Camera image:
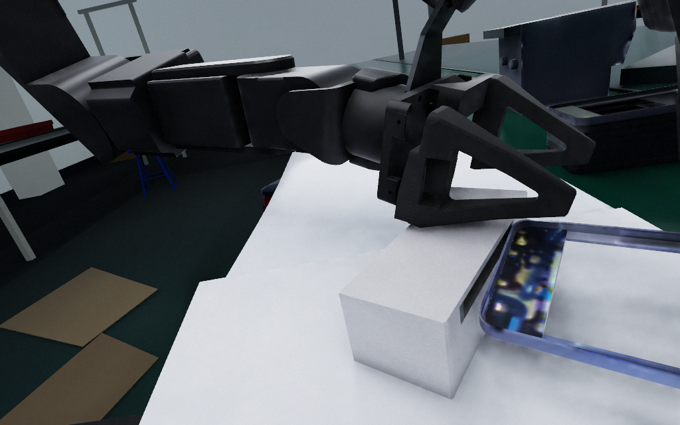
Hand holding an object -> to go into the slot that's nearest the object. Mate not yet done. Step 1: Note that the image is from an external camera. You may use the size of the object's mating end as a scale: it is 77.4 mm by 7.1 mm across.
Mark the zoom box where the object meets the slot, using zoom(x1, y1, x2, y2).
zoom(350, 105, 670, 425)
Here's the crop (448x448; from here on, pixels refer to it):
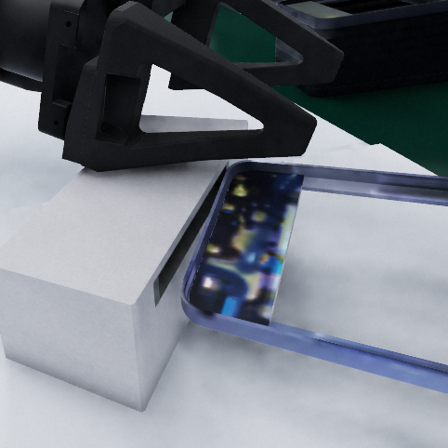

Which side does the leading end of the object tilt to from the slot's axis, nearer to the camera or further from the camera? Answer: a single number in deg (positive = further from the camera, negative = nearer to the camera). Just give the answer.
-1

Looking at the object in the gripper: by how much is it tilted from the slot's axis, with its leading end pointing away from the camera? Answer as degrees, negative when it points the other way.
-1

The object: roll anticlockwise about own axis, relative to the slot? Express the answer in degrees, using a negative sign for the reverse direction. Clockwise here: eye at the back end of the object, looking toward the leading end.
11

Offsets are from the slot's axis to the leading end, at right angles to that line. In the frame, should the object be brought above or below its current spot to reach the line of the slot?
Above

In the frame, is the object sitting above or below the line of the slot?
Below

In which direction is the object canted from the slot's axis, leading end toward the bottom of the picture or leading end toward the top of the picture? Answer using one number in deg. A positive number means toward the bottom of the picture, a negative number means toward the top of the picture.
0

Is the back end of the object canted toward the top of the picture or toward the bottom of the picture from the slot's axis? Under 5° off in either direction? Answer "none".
none
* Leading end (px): (205, 228)
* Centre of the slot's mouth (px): (197, 222)
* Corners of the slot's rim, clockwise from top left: (226, 164), (226, 183), (159, 299), (158, 276)
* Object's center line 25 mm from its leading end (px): (285, 242)
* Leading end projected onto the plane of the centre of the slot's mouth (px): (197, 227)
